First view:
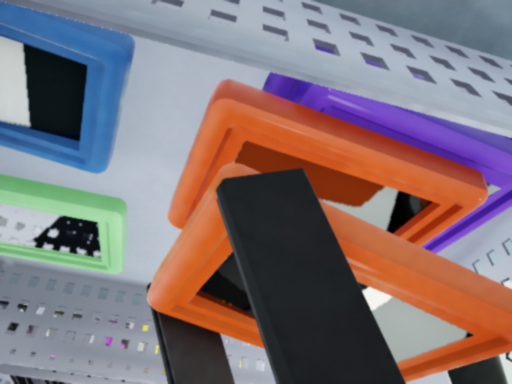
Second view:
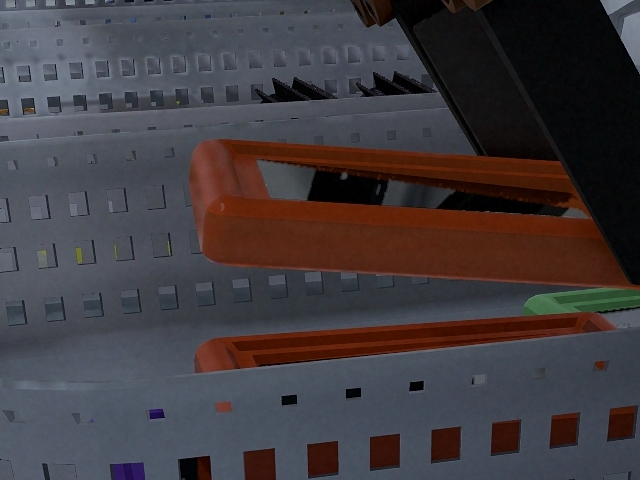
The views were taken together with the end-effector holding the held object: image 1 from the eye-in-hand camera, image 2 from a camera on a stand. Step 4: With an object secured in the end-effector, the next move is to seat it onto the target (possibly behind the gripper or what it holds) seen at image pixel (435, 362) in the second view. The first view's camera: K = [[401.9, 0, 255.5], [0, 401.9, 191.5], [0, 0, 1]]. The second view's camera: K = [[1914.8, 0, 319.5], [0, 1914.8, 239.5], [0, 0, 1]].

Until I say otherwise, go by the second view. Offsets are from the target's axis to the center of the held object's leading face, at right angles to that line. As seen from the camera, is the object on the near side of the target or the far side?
near
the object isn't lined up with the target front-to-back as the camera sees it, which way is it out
forward, toward the camera
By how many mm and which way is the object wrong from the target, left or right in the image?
1.7 mm left
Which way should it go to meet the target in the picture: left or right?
Right
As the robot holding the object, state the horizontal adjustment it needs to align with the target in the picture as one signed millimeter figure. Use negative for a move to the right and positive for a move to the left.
-1.7 mm
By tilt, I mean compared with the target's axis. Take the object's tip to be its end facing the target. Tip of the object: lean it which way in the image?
Right
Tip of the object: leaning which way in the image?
Left
